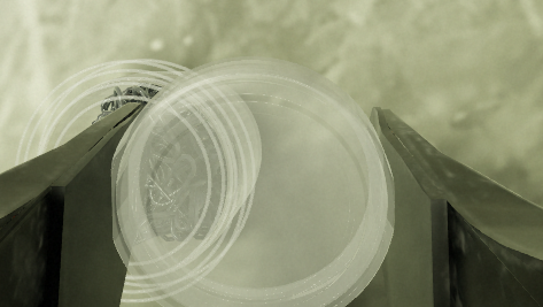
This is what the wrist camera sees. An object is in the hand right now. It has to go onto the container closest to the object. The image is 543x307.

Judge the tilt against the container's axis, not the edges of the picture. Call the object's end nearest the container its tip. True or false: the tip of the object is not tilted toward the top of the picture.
False

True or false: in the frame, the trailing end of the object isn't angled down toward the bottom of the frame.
False

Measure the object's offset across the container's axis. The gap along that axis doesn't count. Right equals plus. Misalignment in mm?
32.5 mm

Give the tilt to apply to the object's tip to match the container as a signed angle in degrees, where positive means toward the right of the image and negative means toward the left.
+4°

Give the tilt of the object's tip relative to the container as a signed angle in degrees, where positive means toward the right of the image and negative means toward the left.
-4°

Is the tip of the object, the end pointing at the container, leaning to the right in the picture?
No

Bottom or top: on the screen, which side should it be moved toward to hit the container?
bottom
